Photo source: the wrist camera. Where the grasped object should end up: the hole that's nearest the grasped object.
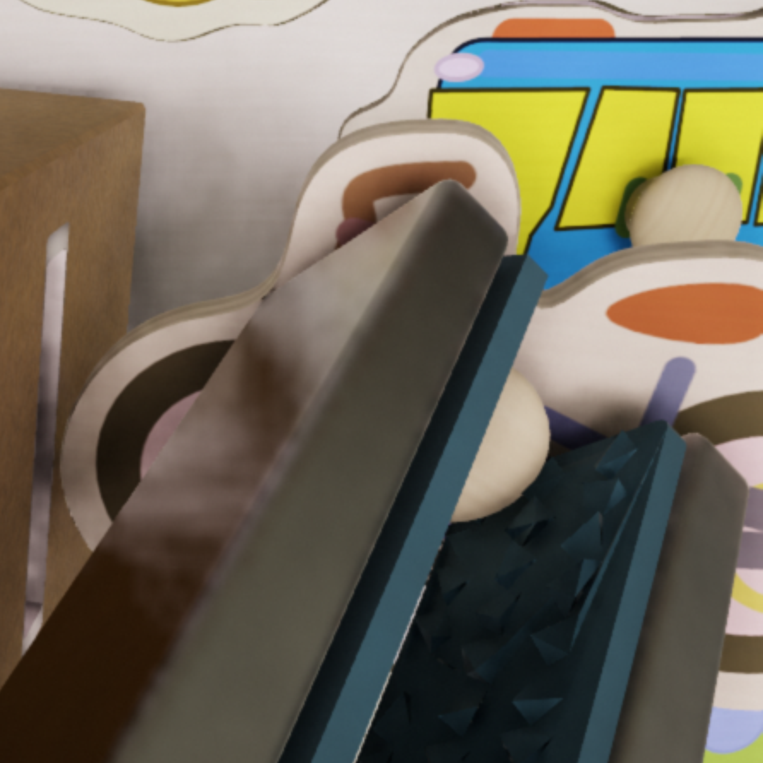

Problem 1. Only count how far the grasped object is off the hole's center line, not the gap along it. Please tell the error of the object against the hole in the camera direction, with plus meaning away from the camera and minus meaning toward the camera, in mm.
+1.8 mm
